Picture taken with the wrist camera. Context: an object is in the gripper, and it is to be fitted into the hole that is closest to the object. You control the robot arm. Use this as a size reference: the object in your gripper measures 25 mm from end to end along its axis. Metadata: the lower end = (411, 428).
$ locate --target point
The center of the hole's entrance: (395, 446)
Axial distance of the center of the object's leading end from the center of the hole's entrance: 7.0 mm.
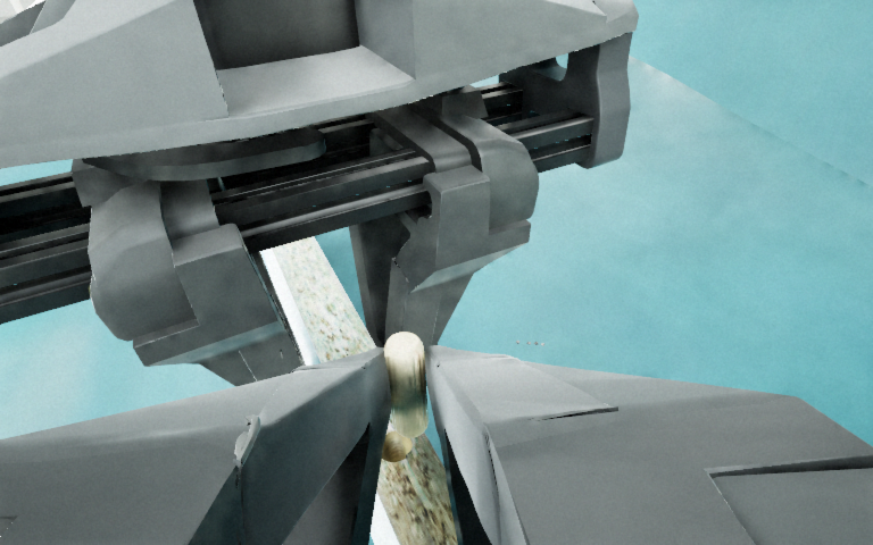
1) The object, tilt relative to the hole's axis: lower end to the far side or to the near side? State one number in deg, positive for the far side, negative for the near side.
-6
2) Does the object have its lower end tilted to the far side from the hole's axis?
no
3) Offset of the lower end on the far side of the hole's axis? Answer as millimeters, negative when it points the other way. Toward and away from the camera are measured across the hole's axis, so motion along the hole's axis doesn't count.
-0.9
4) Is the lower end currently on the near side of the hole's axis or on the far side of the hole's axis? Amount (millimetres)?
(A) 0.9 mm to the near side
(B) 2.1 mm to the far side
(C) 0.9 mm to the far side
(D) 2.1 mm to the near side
A
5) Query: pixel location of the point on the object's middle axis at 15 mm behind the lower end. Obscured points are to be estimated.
(406, 377)
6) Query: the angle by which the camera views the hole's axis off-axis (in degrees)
35
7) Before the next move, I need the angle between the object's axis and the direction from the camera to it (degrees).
43
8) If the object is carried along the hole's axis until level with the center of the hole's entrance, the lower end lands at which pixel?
(413, 446)
